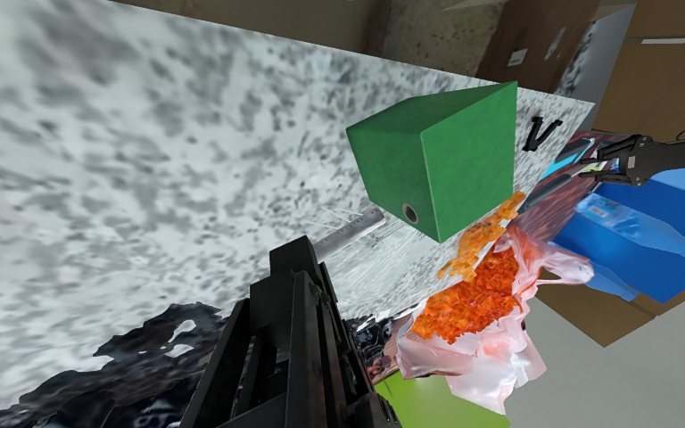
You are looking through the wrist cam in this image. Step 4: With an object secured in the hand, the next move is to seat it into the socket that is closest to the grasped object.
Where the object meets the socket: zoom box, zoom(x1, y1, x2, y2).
zoom(310, 140, 460, 290)
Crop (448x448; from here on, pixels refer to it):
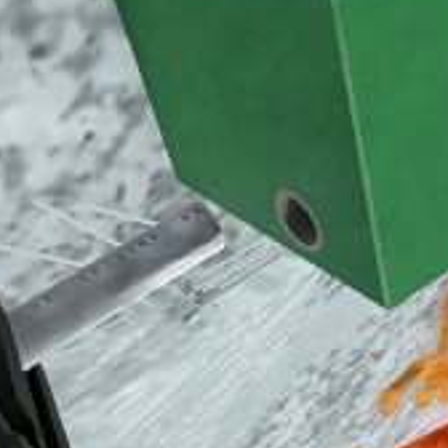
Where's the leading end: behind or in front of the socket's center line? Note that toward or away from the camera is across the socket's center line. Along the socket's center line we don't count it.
In front
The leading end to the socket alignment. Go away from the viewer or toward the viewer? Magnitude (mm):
6.1 mm away
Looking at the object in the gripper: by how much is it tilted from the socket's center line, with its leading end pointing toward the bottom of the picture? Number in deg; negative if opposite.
-0.6
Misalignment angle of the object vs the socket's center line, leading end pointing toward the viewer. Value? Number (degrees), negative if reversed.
-0.4
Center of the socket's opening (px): (297, 221)
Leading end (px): (208, 224)
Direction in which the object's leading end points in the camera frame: [0.85, -0.49, 0.19]
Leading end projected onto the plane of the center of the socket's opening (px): (290, 175)
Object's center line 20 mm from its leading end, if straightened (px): (89, 294)
